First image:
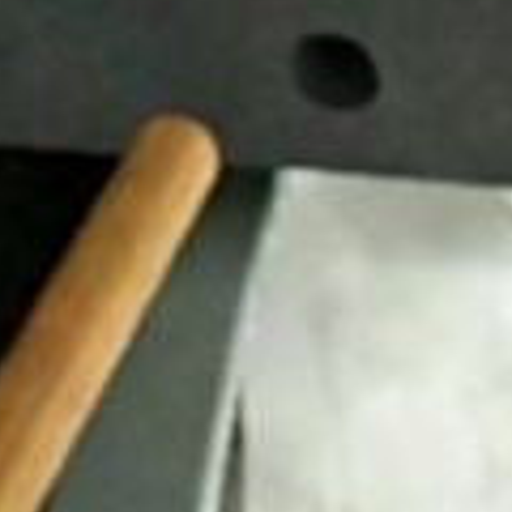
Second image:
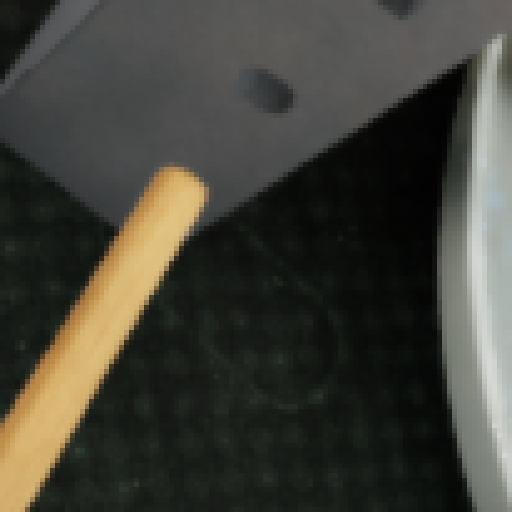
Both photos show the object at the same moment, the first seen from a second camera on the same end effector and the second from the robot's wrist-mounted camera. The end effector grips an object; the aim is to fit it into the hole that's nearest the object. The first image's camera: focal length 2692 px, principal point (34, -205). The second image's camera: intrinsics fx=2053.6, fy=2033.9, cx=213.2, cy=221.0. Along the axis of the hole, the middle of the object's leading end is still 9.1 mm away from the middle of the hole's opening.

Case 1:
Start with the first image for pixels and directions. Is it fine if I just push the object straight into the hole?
No. Shift the object 6.4 mm to the right and 3.6 mm nearer to the camera. Then slide it straight in.
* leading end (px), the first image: (183, 141)
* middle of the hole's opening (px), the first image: (333, 72)
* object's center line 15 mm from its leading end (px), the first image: (97, 291)
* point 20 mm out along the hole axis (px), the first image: (231, 263)
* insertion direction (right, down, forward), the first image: [0.40, -0.51, 0.77]
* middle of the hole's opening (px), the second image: (264, 90)
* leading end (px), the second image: (184, 180)
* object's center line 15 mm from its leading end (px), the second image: (115, 297)
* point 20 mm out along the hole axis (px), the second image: (172, 243)
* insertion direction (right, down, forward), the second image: [0.44, -0.74, 0.51]
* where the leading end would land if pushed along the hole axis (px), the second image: (225, 114)
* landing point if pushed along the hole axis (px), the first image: (230, 60)
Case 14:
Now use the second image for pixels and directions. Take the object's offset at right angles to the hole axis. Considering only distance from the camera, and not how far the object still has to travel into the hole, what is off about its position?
It is too far from the camera
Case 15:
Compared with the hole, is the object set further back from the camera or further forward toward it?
Further back
